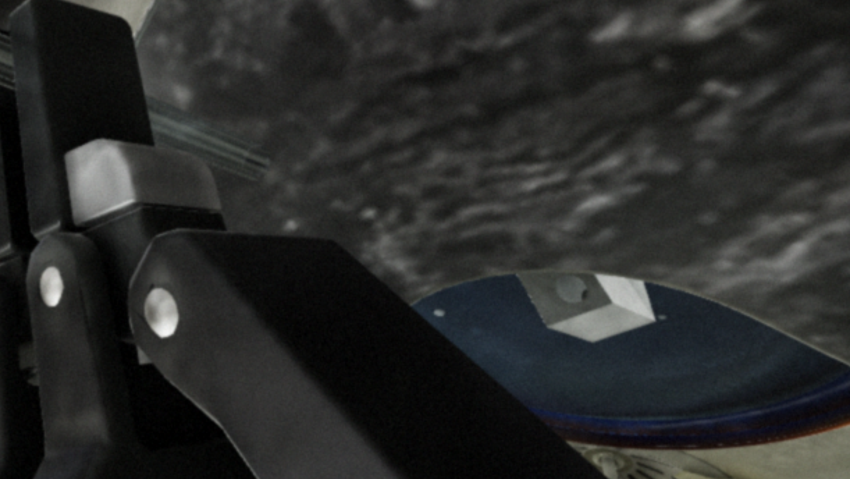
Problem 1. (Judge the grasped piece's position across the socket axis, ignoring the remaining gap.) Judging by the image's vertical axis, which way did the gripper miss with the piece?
Down
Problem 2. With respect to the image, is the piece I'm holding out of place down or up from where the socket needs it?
down
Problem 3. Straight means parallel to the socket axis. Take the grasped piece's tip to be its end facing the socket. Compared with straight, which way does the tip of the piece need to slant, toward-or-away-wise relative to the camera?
Away from the camera
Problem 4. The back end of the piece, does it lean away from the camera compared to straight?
Yes
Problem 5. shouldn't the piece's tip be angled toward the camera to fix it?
no
